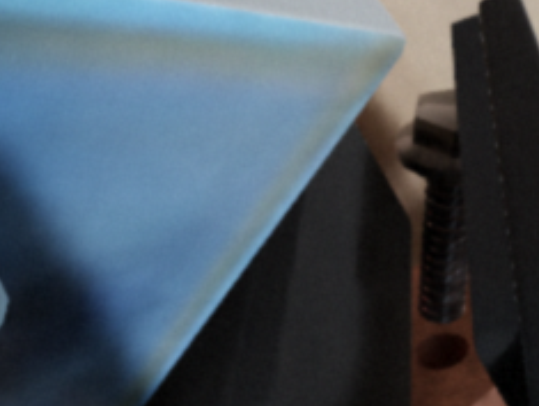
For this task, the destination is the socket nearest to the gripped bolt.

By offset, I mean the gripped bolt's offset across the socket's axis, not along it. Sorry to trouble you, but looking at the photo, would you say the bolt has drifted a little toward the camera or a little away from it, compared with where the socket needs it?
away
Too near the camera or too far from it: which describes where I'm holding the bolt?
Too far from it.
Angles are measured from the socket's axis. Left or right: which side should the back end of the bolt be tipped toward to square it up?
Left
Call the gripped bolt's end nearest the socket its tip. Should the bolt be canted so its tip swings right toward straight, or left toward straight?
Right
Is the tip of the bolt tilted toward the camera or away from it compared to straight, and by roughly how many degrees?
Away from the camera, 6°
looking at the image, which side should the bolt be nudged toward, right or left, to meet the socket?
left
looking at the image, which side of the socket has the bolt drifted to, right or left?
right
